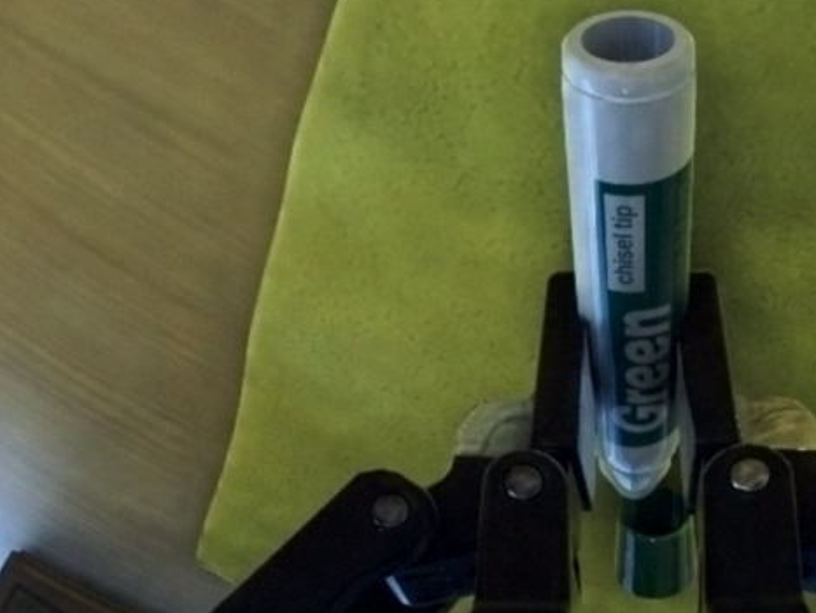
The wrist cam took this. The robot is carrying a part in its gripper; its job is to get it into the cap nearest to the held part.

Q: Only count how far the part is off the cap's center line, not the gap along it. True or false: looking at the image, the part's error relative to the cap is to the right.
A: False

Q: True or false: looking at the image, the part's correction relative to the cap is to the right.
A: True

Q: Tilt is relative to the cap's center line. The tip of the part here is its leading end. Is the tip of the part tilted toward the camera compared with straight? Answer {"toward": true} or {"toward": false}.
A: {"toward": false}

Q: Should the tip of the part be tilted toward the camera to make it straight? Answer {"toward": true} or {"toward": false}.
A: {"toward": true}
